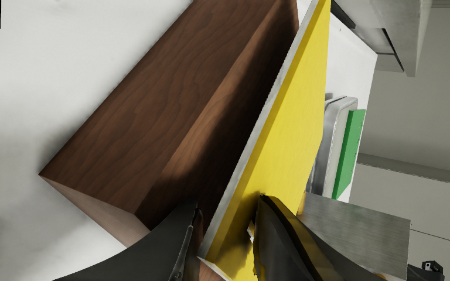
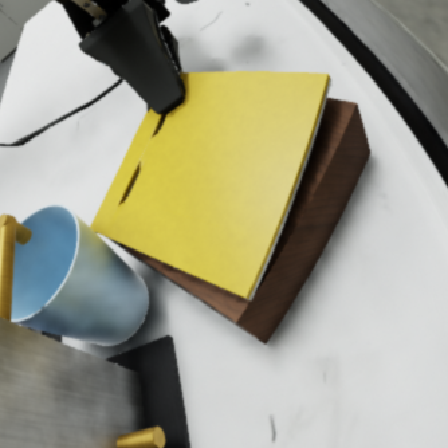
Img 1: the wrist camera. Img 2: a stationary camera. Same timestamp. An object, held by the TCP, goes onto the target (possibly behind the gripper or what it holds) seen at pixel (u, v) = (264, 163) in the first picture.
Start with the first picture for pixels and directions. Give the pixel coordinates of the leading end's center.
(281, 168)
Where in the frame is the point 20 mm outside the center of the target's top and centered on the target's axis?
(302, 173)
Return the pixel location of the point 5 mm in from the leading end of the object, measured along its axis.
(290, 171)
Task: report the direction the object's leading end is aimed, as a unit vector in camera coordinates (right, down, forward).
[-0.89, -0.24, 0.38]
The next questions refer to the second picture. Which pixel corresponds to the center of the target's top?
(212, 170)
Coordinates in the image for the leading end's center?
(204, 163)
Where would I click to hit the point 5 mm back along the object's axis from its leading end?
(200, 158)
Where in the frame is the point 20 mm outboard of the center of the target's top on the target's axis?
(195, 149)
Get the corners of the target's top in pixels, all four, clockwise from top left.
(191, 79), (358, 102), (236, 323), (89, 225)
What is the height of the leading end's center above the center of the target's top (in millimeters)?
8.9 mm
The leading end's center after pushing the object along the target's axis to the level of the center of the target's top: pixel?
(211, 171)
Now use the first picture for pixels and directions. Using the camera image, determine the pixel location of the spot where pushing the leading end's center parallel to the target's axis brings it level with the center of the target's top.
(265, 164)
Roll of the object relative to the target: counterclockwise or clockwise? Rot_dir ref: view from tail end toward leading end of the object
counterclockwise
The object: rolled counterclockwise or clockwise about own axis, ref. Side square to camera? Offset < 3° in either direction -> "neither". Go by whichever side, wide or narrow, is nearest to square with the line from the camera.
clockwise
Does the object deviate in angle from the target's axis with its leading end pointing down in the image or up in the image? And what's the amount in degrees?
up, 2.3°
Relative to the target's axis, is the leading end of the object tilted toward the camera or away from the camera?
toward
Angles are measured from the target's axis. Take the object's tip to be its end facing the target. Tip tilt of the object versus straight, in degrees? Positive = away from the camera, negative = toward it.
-5.5°
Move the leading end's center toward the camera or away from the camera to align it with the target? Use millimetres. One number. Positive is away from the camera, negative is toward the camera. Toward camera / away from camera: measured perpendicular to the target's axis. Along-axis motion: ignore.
-1.2
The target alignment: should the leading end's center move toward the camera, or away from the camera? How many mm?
toward, 1.2 mm
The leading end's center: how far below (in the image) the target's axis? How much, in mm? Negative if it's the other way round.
+0.3
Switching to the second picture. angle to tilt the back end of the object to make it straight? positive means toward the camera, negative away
-3.3°
